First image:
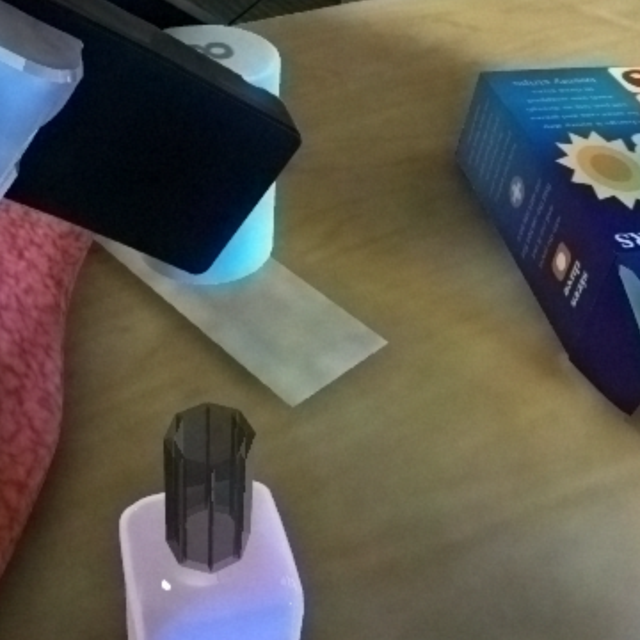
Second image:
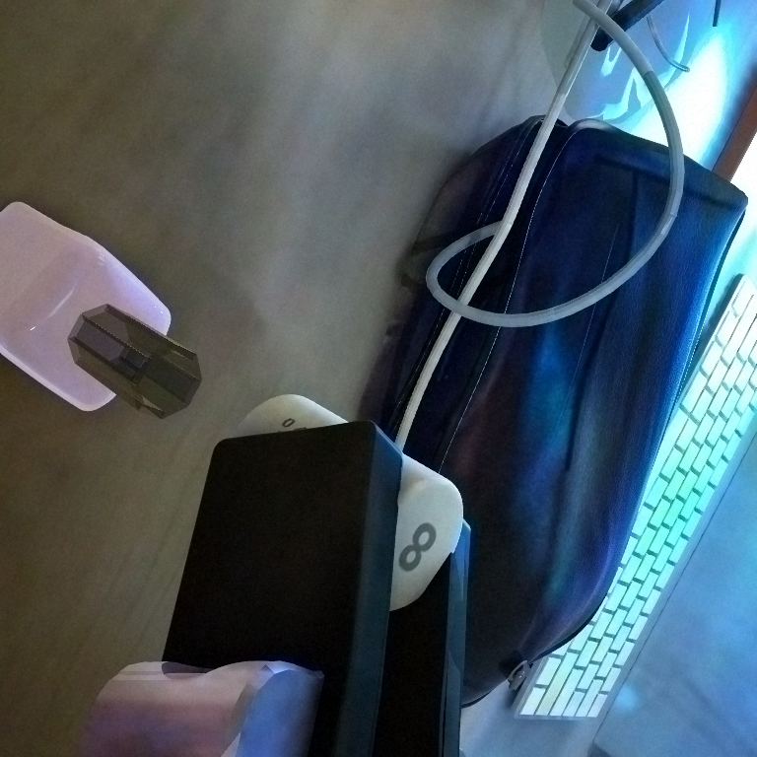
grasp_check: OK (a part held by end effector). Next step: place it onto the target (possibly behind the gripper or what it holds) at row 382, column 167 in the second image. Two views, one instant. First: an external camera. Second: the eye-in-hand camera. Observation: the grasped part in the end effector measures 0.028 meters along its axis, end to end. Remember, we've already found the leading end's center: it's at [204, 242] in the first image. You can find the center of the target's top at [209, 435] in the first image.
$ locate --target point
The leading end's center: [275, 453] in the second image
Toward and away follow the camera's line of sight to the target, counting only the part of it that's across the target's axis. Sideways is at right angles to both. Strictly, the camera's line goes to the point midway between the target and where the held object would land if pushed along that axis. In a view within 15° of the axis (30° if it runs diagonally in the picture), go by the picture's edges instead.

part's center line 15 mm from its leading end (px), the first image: [205, 144]
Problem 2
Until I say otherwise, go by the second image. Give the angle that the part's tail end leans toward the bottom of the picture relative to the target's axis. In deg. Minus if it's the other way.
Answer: -1
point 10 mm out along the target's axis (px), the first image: [209, 387]
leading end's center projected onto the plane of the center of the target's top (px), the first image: [205, 419]
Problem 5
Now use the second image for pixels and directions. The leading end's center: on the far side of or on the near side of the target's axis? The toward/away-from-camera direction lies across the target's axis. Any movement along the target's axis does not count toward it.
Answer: near side
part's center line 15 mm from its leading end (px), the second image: [346, 500]
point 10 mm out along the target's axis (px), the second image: [199, 404]
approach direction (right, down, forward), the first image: [-0.05, 0.83, 0.55]
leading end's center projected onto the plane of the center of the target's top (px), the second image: [155, 371]
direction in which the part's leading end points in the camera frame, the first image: [-0.06, 0.84, 0.54]
